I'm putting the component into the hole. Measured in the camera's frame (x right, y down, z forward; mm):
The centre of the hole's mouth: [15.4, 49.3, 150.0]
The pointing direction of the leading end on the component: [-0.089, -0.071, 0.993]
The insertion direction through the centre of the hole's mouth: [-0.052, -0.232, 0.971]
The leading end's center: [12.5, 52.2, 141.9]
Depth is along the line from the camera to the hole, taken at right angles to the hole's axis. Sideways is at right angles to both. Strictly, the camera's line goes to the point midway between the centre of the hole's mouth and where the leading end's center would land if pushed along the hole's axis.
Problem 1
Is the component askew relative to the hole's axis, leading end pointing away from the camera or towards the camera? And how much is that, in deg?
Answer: 8.5° away
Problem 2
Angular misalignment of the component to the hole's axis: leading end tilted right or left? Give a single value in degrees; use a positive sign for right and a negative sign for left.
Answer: -4.4
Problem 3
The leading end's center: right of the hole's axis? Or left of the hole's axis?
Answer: Left
